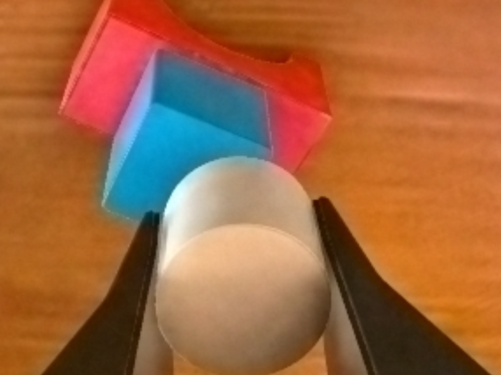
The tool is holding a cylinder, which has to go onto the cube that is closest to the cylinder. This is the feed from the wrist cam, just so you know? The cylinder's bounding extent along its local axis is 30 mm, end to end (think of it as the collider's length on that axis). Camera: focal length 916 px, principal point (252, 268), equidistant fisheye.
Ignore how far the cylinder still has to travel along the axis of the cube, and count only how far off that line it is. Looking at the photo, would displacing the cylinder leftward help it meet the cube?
Yes
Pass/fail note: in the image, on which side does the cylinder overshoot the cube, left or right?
Right
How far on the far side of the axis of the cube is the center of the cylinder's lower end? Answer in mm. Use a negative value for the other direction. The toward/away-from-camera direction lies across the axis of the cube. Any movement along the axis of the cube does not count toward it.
-7.1
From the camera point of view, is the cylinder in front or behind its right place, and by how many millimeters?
In front, 7.1 mm
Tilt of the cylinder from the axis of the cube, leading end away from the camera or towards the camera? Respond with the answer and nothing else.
Away
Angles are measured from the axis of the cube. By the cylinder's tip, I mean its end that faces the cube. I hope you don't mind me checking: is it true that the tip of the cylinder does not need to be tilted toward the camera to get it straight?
No
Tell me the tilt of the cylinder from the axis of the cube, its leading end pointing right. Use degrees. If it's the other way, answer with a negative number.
0.2
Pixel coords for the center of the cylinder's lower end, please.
(238, 226)
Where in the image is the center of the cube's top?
(186, 179)
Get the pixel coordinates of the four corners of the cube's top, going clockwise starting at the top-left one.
(151, 100), (276, 150), (217, 252), (99, 208)
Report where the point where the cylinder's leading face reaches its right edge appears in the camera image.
(314, 226)
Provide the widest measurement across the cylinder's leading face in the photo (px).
151
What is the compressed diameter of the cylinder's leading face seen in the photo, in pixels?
136
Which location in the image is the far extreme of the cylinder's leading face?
(237, 292)
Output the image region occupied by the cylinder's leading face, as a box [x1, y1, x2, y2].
[163, 155, 314, 292]
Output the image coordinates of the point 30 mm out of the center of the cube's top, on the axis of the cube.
(182, 264)
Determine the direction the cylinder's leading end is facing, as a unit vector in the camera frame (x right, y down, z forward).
[-0.04, -0.46, 0.89]
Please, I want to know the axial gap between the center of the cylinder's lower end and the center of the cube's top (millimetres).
27.5
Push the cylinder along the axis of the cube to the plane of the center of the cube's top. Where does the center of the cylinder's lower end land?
(235, 152)
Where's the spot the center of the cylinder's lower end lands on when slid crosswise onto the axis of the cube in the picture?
(182, 256)
